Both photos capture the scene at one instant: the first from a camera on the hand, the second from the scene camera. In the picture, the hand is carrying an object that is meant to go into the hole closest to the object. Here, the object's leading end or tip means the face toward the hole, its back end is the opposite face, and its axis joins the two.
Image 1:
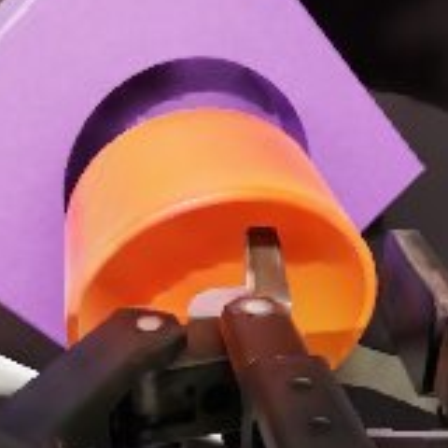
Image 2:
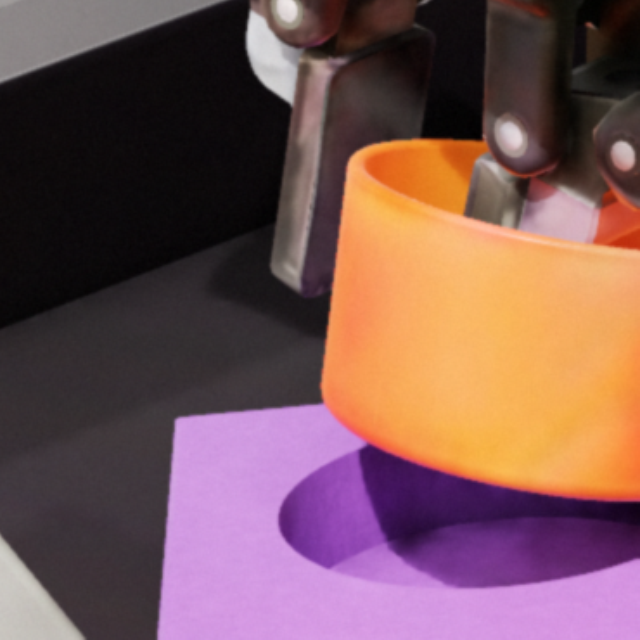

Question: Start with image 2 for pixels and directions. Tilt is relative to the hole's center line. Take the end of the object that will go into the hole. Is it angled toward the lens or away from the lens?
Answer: Toward the lens

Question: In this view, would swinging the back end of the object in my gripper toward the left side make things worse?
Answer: No

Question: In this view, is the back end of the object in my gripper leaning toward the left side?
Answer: No

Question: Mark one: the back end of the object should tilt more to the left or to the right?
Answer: left

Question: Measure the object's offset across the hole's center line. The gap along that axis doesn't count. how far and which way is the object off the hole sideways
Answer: 4.5 mm right

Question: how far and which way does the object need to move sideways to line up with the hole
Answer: 4.5 mm left

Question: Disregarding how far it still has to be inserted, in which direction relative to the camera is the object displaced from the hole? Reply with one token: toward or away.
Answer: away

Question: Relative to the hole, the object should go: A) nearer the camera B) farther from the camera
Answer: A

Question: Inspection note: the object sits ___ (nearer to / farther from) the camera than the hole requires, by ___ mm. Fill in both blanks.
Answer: Farther from, 1.6 mm
